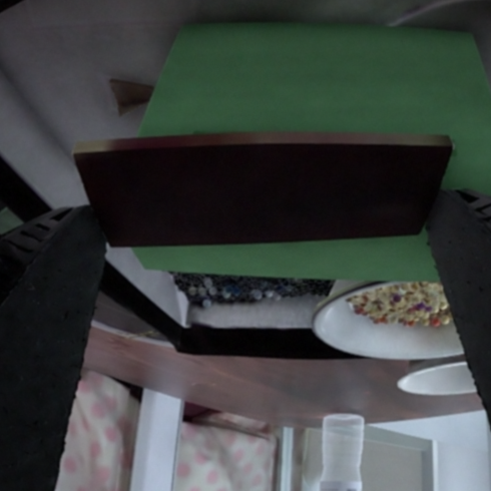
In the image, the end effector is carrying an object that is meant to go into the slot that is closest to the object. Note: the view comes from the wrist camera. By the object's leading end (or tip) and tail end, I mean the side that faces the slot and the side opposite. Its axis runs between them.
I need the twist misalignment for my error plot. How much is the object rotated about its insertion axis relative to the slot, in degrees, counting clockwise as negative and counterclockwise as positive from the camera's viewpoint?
7.4°
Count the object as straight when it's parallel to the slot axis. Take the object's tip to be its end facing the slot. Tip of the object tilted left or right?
Left
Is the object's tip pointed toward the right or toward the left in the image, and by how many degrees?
Toward the left, 4.0°
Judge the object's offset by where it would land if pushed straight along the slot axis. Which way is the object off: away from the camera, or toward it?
toward
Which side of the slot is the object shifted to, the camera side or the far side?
The camera side, 29 mm.
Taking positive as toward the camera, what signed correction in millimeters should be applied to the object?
-29 mm
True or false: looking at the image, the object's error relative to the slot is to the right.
False
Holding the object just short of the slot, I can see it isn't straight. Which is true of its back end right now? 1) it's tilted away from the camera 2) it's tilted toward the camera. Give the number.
1
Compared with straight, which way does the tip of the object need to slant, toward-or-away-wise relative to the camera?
Away from the camera
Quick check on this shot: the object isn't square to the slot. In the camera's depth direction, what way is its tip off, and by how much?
Toward the camera, 7.1°
